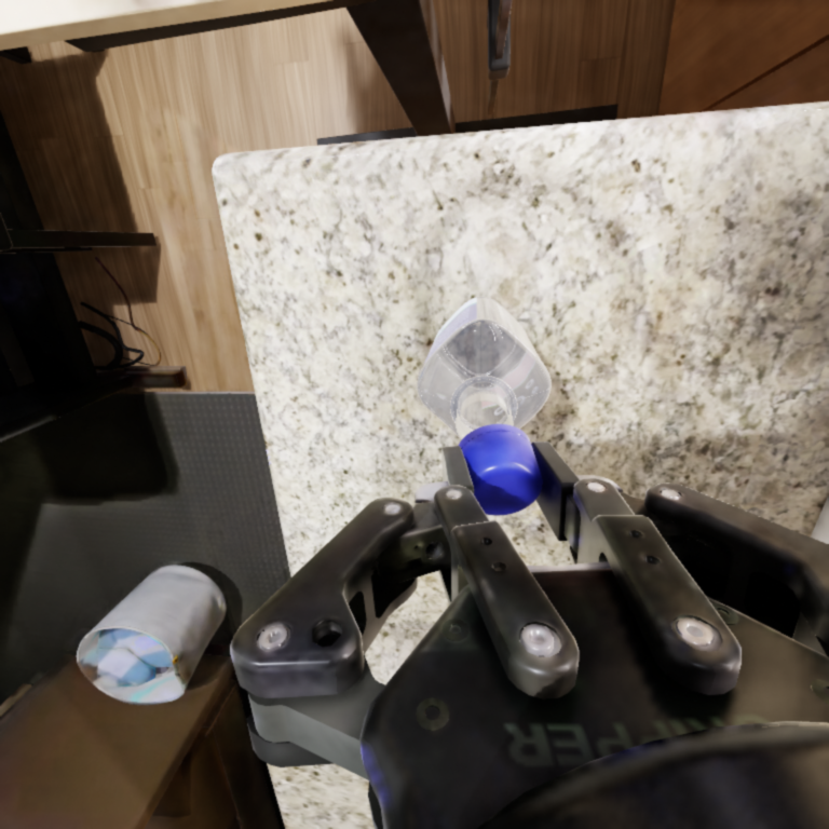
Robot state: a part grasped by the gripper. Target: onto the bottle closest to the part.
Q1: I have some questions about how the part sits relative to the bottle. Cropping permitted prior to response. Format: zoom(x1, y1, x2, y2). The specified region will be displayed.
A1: zoom(410, 360, 560, 510)
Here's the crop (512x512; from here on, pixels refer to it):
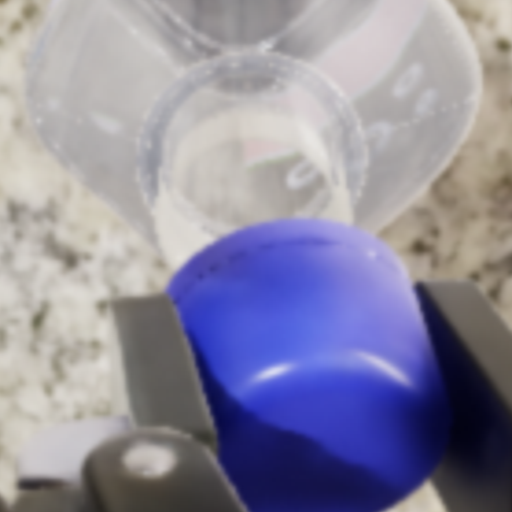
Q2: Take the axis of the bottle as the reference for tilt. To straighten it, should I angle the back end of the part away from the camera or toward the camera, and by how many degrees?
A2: Toward the camera, 18.7 degrees
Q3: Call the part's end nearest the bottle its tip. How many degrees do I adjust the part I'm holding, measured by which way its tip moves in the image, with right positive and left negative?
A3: 7.0°
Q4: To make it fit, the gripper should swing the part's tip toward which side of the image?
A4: Right
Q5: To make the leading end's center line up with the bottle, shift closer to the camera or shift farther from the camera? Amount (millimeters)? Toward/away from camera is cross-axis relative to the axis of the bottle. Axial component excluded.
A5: 5.2 mm closer
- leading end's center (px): (282, 313)
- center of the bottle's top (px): (252, 219)
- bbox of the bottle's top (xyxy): [154, 127, 352, 307]
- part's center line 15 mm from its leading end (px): (306, 409)
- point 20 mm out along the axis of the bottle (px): (255, 287)
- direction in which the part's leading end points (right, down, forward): [-0.03, -0.64, 0.77]
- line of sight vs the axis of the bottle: 23.2°
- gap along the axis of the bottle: 16.7 mm
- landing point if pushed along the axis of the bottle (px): (278, 255)
